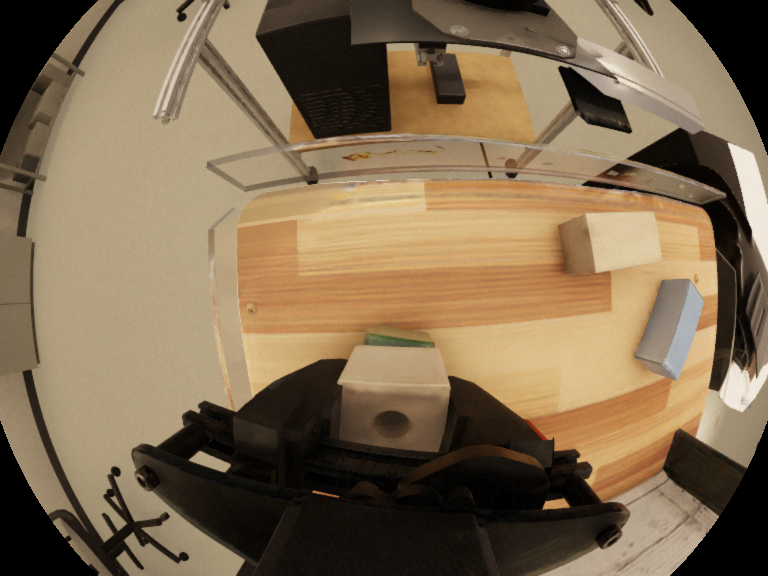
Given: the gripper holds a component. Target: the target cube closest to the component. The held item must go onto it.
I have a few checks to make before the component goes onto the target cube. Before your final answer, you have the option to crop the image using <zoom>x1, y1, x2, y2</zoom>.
<zoom>340, 290, 500, 450</zoom>
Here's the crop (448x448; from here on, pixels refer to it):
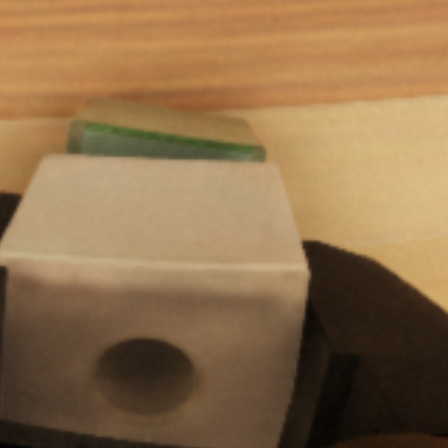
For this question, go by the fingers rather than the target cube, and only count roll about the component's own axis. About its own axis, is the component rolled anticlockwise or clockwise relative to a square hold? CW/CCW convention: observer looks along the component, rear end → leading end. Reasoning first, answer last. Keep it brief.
Across its leading end, its midline runs from (43, 249) to (269, 260)
Square in the fingers, that would run from (44, 239) to (268, 270)
So it's rolled about 6° anticlockwise
So: Anticlockwise
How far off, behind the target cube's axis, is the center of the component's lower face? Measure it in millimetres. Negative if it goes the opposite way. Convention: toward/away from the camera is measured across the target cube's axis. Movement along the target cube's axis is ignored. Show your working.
Leading end at (156, 256), target cube at (154, 230)
Gap along the axis ≈ 11.5 mm
Pushed straight on, it lands at (157, 231)
Its miss has a component of 0.8 px away from the viewer
Scale that way ≈ 6.39 px/mm
Offset = 0.8 / 6.39 = 0.1 mm
So: 0.1
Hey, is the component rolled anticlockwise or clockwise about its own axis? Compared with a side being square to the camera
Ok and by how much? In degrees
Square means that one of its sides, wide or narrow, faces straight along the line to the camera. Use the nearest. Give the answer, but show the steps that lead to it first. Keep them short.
Across its leading end, its midline runs from (43, 249) to (269, 260)
Square to the camera, that would run from (43, 246) to (269, 263)
So it's rolled about 2° anticlockwise
So: 2° anticlockwise
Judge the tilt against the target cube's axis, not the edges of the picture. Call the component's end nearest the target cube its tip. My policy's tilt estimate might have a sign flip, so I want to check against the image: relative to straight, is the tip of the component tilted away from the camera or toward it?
The tip is tilted toward the camera.
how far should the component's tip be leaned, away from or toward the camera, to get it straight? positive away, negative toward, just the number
+9°
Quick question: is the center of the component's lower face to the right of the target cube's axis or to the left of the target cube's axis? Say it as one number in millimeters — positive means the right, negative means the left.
0.5
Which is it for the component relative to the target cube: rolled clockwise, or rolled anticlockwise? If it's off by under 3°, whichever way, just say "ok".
Anticlockwise
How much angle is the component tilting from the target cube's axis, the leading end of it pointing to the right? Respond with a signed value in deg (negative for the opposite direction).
1
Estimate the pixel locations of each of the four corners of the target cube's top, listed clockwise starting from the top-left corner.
(70, 119), (267, 148), (233, 331), (45, 304)
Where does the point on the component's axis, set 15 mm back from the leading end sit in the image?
(151, 316)
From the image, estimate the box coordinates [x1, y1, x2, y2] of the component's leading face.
[42, 150, 279, 348]
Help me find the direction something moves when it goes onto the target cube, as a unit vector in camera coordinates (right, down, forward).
[0.05, 0.00, 1.00]
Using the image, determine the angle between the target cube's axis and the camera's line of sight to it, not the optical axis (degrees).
17
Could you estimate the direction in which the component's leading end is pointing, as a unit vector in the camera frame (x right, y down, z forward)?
[0.08, -0.16, 0.98]
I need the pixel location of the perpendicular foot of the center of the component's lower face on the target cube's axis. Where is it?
(152, 255)
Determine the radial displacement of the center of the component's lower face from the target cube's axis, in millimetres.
0.5
